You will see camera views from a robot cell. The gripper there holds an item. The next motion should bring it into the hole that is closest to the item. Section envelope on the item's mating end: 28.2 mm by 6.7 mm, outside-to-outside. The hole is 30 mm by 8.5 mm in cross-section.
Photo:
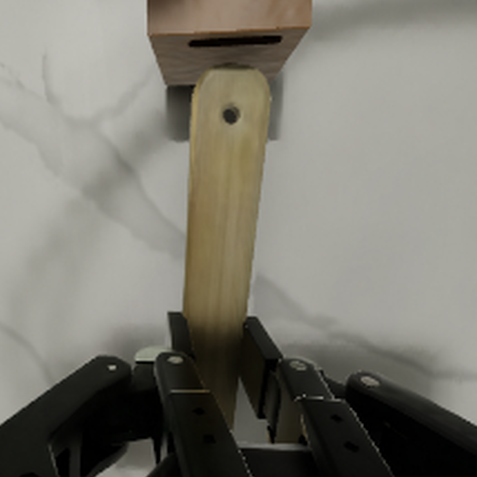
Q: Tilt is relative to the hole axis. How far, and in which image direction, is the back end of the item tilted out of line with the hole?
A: 4° to the left
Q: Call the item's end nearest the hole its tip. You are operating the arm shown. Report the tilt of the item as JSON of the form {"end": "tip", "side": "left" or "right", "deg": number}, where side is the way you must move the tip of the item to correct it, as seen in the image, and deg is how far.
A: {"end": "tip", "side": "left", "deg": 4}
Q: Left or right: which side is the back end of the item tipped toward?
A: Left
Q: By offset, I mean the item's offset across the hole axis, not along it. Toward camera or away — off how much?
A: 12 mm away from the camera.
